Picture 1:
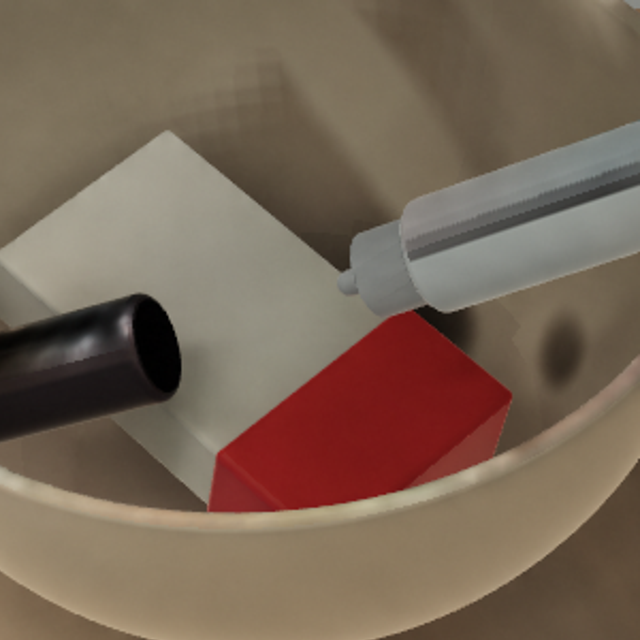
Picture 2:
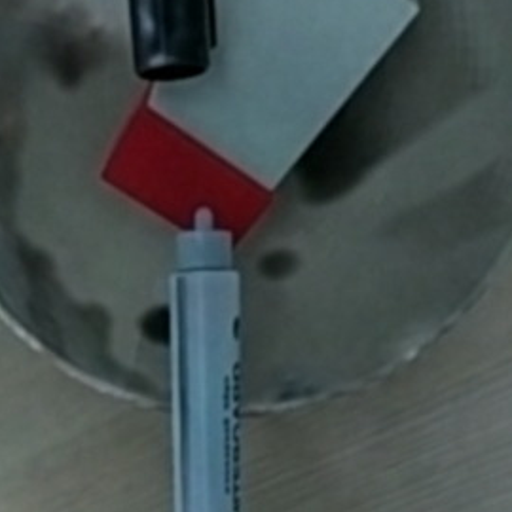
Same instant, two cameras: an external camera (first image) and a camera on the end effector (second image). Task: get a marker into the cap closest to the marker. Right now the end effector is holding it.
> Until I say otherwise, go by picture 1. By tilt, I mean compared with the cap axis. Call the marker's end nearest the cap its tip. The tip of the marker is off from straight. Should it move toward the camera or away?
toward

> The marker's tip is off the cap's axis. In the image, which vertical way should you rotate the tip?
Up

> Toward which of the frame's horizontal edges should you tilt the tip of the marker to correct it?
Toward the top edge

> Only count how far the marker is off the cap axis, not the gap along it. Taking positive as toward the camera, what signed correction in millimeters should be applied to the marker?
+4.5 mm

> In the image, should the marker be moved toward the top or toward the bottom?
Bottom

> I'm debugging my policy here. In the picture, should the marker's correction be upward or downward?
Downward
